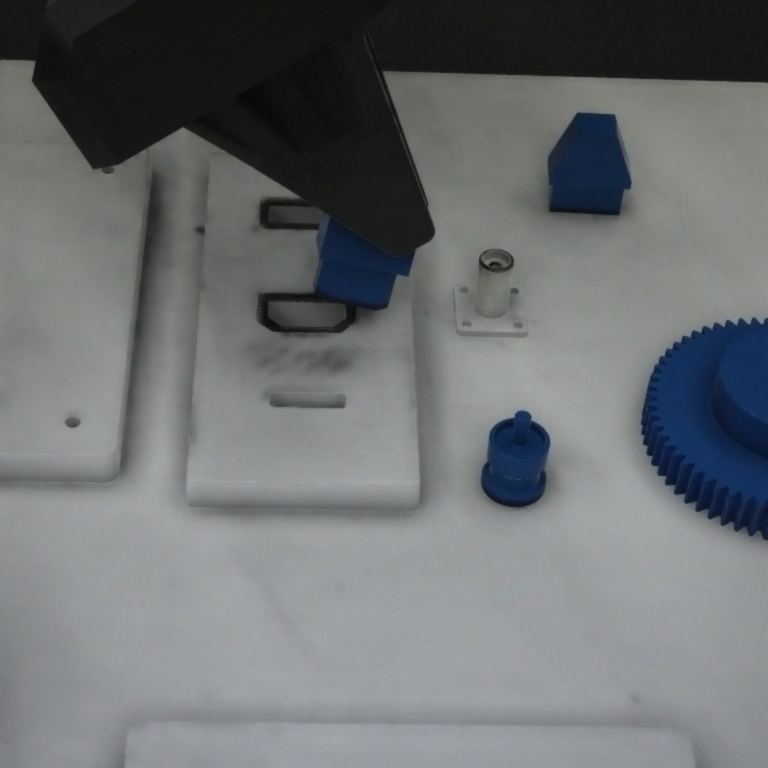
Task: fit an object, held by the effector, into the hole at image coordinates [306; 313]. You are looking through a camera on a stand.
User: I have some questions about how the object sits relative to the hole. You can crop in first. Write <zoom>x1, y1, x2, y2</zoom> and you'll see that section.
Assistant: <zoom>190, 110, 500, 420</zoom>
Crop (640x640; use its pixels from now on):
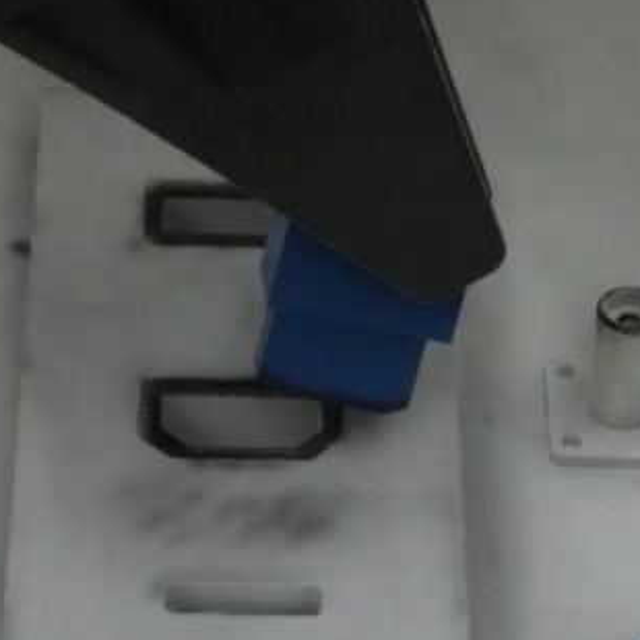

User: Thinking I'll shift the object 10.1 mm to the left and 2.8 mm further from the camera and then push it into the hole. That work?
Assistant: Not yet. Swing the object's tail end 12° to the left and 19° nearer to the camera, pivoting on its lower end. Then make that move, and push it straight in.

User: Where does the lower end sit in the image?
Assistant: x=331, y=389

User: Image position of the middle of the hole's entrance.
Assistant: x=241, y=420

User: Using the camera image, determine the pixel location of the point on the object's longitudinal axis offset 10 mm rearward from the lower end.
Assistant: x=353, y=308

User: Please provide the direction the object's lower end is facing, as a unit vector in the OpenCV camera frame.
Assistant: [-0.25, 0.87, 0.42]

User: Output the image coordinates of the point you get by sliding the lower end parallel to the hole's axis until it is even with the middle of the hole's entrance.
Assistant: x=329, y=441
